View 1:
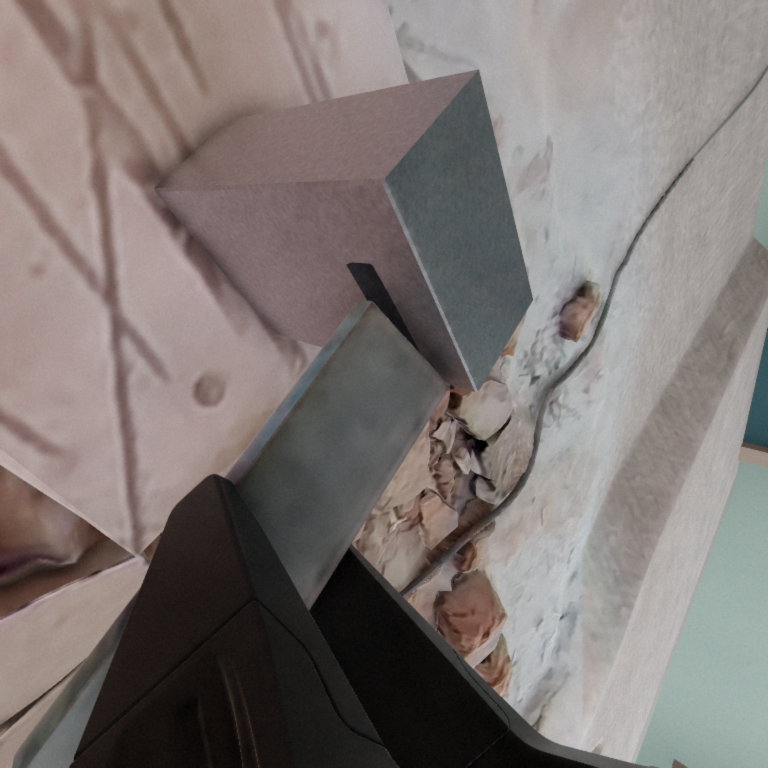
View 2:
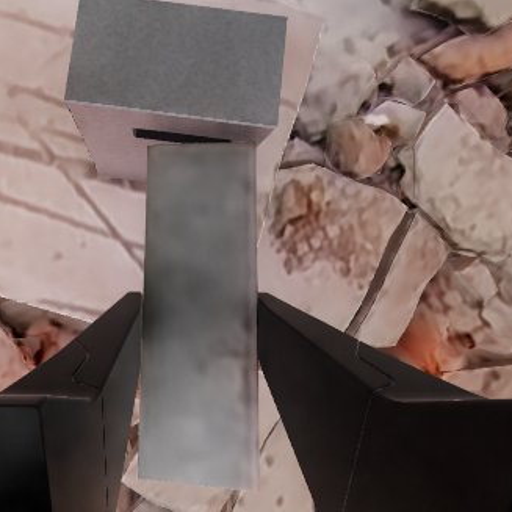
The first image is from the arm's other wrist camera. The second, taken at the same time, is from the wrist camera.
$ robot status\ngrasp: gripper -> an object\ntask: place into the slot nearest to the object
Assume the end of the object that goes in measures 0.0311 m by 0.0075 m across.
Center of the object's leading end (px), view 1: x=406, y=344
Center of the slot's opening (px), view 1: x=388, y=317
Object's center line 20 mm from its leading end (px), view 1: x=356, y=418
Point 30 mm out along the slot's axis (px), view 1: x=309, y=424
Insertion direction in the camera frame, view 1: [0.54, -0.77, 0.34]
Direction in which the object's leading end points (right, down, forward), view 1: [0.55, -0.81, 0.20]
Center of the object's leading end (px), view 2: x=201, y=144
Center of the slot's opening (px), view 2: x=184, y=139
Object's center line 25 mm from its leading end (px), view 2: x=200, y=230
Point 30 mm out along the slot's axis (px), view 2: x=172, y=236
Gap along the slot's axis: 2.8 mm
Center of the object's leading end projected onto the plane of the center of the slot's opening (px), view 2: x=202, y=135
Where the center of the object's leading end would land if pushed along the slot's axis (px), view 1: x=413, y=335

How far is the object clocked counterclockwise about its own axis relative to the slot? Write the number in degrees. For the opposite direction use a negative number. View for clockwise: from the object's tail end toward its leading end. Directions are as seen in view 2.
11

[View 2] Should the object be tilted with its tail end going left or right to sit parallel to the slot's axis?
Left

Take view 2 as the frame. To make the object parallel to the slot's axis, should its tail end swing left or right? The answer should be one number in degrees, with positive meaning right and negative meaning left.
-6

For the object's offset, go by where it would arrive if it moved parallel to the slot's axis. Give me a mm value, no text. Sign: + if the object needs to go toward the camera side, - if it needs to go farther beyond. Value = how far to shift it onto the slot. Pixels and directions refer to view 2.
-4.3

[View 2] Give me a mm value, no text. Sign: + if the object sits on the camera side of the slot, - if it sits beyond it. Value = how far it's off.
4.3

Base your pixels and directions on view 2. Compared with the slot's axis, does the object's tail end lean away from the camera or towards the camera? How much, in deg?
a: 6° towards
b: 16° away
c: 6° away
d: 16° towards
c

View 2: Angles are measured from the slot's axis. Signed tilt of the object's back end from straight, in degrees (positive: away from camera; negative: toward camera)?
+6°

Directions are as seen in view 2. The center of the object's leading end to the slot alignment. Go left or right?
Left

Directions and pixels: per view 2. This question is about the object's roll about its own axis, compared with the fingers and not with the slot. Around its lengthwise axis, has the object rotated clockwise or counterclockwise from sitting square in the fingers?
Counterclockwise
